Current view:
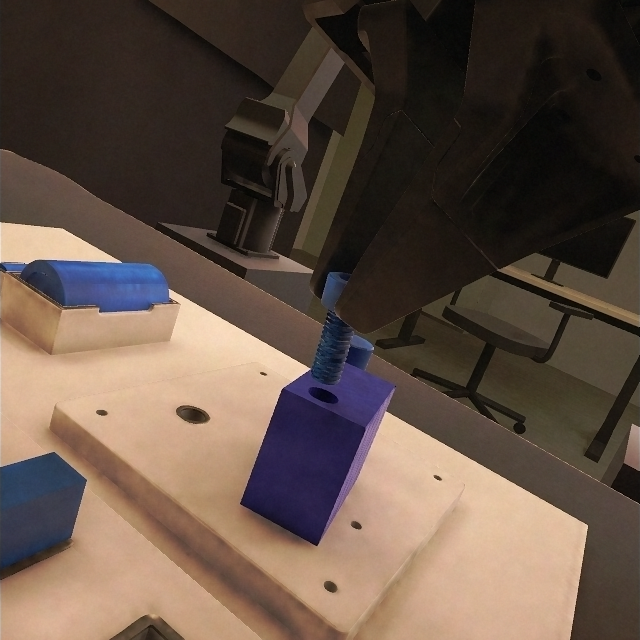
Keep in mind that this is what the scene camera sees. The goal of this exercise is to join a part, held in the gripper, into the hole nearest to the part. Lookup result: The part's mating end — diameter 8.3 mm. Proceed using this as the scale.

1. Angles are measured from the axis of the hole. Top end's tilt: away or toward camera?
toward
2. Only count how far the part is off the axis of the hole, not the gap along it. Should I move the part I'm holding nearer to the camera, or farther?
I should move it farther.
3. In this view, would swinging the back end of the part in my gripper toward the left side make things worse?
Yes
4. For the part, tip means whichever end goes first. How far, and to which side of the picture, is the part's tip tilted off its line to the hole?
5° to the right
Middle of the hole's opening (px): (323, 395)
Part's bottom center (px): (324, 377)
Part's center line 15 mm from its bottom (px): (339, 326)
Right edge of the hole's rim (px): (338, 401)
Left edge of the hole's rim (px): (307, 389)
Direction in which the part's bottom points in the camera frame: [-0.25, 0.92, 0.31]
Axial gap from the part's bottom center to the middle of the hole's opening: 6.1 mm
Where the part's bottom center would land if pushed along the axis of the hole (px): (317, 397)
